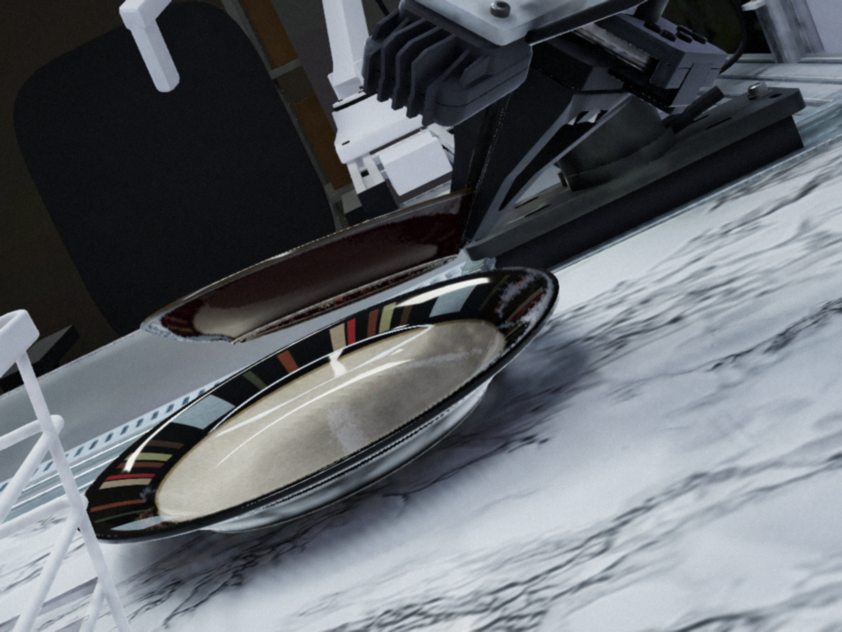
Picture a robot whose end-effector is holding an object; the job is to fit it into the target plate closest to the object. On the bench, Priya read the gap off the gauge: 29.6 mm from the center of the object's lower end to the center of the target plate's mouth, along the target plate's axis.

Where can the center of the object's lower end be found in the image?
[346, 301]

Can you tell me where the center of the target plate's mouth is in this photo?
[315, 387]

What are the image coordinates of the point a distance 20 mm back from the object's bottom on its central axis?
[328, 256]

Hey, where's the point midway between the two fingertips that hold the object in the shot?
[466, 227]

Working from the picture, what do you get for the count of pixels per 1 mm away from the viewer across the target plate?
0.6

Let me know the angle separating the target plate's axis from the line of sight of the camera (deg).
76 degrees

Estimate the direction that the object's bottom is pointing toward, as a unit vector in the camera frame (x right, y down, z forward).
[0.36, 0.93, -0.01]

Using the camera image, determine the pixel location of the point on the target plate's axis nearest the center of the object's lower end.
[284, 326]

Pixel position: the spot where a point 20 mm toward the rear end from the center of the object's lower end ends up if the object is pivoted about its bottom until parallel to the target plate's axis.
[325, 258]

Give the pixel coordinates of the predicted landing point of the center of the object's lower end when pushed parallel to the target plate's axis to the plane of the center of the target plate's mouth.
[377, 363]

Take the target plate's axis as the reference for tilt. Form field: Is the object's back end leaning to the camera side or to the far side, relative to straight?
The back end leans 13° to the far side.

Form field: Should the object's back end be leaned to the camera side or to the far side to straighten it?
The back end should be leaned 13° to the camera side.

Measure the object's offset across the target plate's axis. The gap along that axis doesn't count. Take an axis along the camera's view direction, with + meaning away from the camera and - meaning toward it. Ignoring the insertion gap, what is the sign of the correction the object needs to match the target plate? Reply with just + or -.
+

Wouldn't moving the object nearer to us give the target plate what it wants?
No

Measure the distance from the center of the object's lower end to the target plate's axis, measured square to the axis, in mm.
30.3 mm
